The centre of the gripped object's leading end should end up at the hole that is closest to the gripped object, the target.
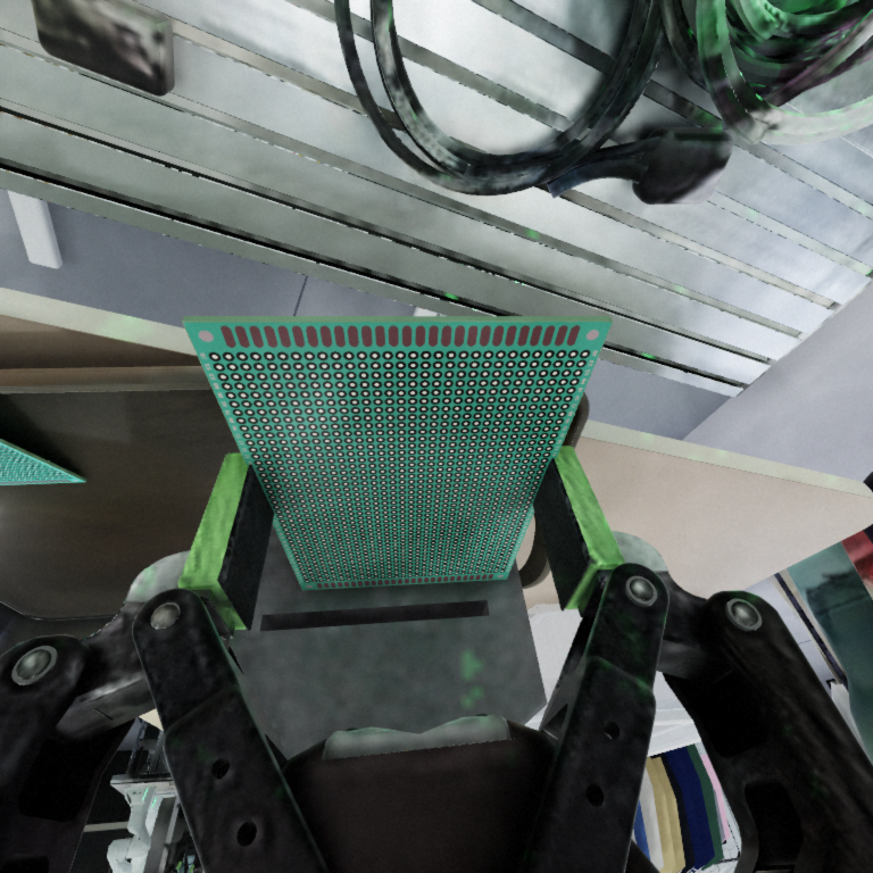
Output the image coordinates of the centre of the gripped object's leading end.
(406, 582)
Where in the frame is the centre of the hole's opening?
(377, 615)
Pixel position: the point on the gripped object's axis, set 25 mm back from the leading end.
(406, 553)
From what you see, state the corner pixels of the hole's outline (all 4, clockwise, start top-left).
(262, 614), (487, 600), (489, 615), (259, 631)
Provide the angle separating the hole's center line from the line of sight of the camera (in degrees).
20
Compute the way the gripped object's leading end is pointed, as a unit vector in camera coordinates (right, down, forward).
[-0.05, 0.66, 0.75]
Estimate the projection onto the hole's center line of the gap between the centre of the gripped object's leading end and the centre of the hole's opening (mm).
0.4
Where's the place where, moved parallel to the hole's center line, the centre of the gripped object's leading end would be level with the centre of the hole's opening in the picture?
(406, 583)
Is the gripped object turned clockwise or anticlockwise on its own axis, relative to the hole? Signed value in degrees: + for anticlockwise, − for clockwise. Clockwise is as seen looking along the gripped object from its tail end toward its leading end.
0
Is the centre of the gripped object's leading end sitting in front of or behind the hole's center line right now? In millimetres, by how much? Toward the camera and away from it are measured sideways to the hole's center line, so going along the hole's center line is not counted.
10.8 mm behind
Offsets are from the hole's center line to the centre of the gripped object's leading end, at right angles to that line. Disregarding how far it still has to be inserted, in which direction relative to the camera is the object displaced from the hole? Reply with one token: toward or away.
away
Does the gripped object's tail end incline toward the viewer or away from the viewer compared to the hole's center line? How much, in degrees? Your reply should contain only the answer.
1 deg toward
